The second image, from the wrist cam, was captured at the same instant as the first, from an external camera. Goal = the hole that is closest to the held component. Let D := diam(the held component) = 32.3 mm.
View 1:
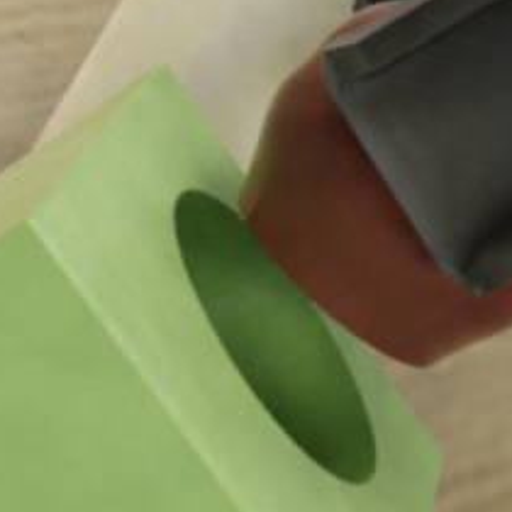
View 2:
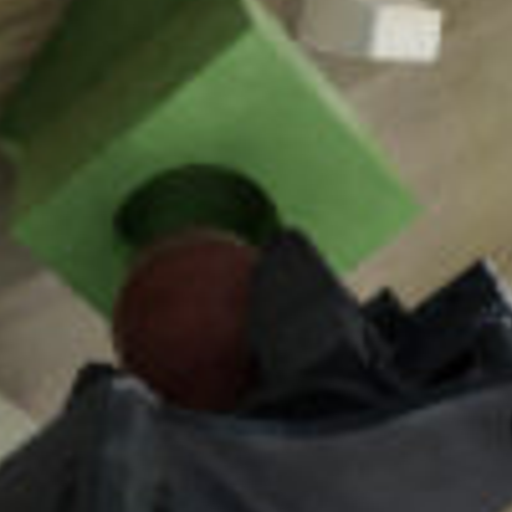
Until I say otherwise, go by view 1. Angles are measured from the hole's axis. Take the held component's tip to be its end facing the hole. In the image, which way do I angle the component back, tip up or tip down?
Tip up

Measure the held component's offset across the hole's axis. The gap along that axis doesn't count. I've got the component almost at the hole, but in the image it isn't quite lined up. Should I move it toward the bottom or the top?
bottom

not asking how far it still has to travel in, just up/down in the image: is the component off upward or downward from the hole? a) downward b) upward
b

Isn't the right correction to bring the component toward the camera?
Yes

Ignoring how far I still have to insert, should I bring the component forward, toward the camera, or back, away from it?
I should bring it forward.
